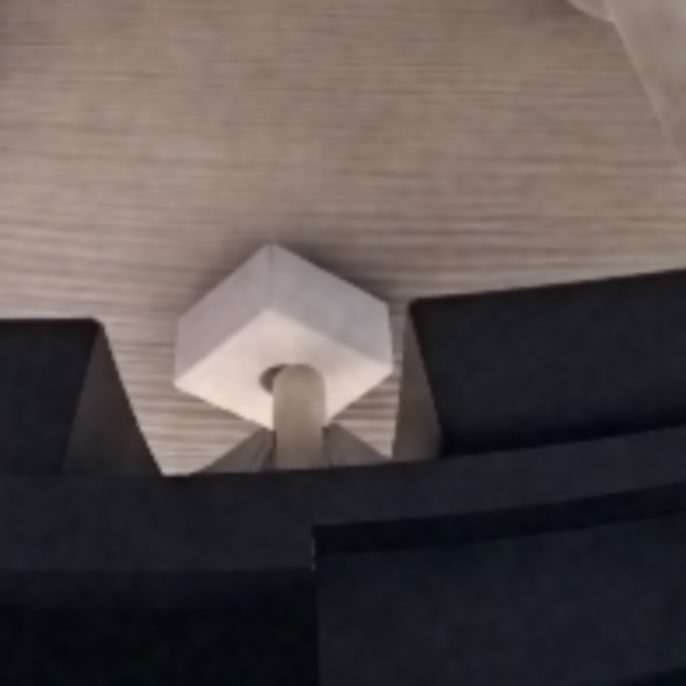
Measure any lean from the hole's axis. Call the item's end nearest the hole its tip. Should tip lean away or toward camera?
toward

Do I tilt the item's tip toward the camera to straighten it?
Yes.

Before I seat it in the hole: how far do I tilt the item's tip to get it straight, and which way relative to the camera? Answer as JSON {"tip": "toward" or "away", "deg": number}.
{"tip": "toward", "deg": 28}

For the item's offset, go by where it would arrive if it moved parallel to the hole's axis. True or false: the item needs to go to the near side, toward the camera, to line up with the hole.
False

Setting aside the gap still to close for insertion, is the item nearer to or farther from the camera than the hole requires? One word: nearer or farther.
nearer

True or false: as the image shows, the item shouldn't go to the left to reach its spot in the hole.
False
